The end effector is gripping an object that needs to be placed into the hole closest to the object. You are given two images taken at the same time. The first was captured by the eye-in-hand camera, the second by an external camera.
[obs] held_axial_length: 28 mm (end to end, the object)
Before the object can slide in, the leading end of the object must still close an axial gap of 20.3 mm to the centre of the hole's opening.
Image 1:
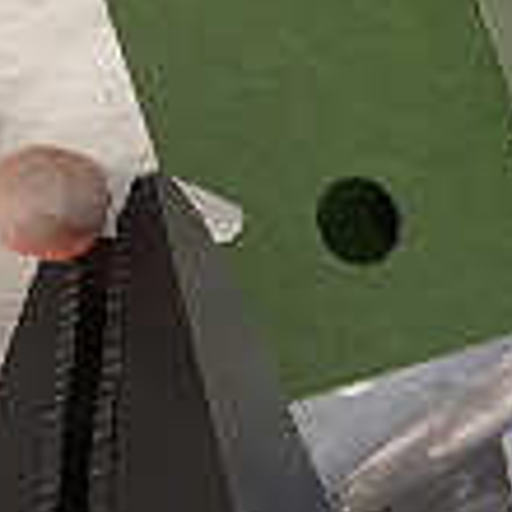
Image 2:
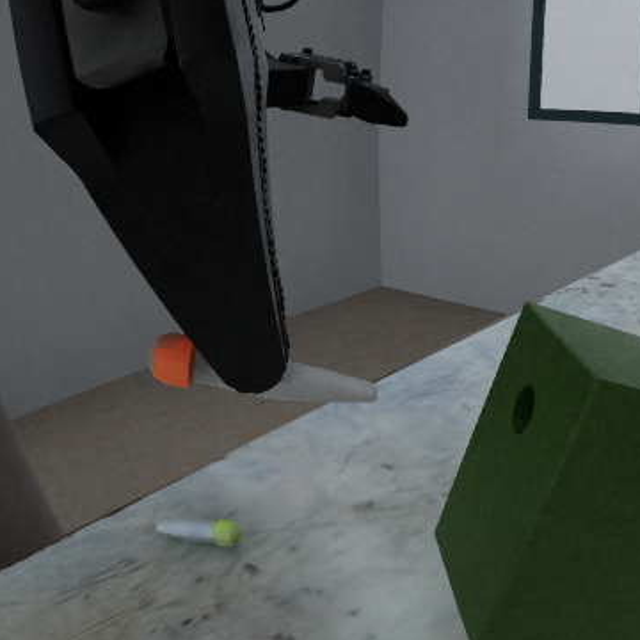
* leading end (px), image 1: [225, 224]
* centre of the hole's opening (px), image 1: [357, 221]
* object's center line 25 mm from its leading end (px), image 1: [41, 192]
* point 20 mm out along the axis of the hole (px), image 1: [274, 229]
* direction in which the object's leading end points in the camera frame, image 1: [0.45, 0.06, 0.89]
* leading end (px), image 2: [376, 393]
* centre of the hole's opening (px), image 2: [523, 409]
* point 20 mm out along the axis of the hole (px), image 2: [379, 374]
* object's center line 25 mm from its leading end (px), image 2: [170, 359]
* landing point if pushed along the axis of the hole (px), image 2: [526, 428]
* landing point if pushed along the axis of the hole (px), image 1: [315, 217]
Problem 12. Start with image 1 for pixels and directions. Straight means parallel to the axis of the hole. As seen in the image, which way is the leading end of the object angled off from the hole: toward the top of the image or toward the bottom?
bottom
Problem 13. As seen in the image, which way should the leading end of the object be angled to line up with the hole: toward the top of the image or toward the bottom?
top
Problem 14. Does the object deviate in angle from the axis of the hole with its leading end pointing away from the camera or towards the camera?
towards
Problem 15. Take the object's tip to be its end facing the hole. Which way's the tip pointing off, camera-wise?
Toward the camera.
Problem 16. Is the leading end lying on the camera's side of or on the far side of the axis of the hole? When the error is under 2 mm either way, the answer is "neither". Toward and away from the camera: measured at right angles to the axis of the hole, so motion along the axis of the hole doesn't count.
far side
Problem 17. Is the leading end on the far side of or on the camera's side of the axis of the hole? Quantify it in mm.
far side, 3.2 mm
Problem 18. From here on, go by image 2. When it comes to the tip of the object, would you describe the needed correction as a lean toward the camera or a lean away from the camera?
Away
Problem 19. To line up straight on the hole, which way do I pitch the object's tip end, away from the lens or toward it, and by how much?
Away from the lens, 2°
